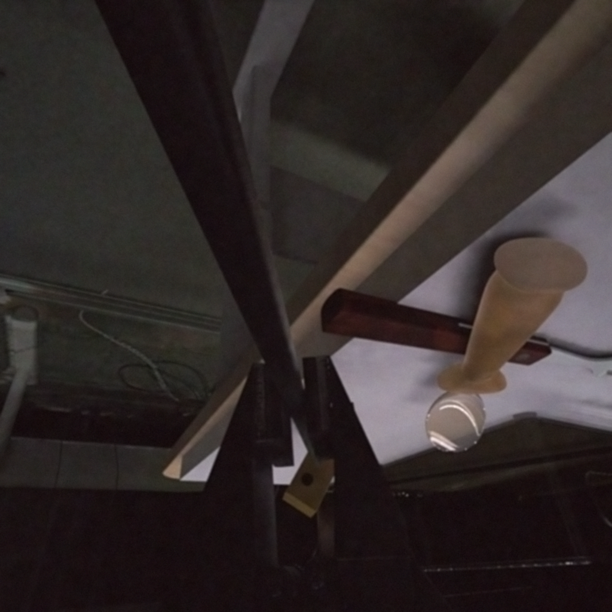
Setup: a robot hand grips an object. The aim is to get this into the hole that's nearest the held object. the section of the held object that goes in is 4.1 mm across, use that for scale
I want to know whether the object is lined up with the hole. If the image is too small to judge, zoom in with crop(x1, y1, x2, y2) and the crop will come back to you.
crop(260, 420, 360, 520)
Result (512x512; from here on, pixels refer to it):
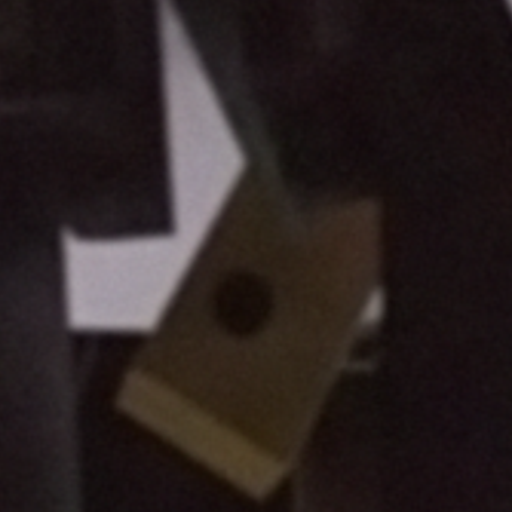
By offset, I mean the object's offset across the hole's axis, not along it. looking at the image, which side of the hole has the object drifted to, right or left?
right
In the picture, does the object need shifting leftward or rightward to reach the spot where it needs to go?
It needs shifting leftward.
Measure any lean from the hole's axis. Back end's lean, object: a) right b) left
b
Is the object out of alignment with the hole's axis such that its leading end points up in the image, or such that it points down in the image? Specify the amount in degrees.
6° up
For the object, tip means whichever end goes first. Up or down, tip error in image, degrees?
Up 6°
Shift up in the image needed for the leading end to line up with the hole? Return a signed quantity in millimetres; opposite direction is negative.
-7.2
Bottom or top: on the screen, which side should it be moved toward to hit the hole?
bottom
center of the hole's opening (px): (242, 303)
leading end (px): (296, 227)
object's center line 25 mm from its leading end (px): (284, 192)
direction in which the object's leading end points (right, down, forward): [0.07, 0.48, 0.87]
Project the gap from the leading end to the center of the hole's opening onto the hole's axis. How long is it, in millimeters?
Can't tell exactly when looking along the axis: about 0 to 21 mm. A look from the side would settle it.
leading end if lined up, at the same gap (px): (244, 299)
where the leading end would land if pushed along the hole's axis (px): (294, 230)
